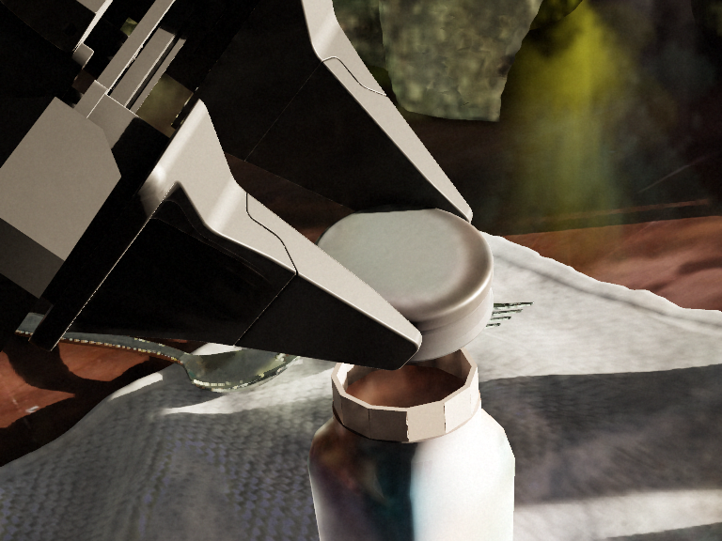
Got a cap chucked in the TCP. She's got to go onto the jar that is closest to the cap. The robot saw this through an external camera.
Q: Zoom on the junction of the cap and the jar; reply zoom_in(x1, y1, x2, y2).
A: zoom_in(200, 110, 610, 520)
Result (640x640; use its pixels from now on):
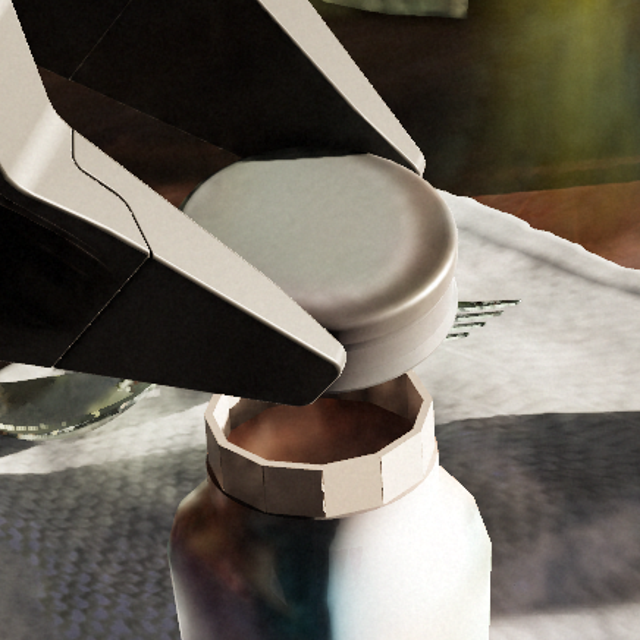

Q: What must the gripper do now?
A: Tilt the cap's rear end 3 degrees left and 11 degrees away from the camera, pivoting on its lower end. Move the cap 19.1 mm away from the camera. Then push it straight on.

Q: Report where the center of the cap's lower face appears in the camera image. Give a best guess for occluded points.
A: [313, 299]

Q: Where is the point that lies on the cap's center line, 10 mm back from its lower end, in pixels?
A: [313, 246]

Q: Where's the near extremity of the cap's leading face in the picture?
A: [319, 396]

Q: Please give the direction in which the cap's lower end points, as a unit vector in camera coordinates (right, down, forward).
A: [0.02, 0.77, 0.64]

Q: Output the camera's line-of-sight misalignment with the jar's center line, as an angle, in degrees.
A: 58 degrees

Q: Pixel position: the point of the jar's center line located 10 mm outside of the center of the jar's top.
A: [314, 352]

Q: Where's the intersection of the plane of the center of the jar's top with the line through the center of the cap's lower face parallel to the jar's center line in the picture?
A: [325, 473]
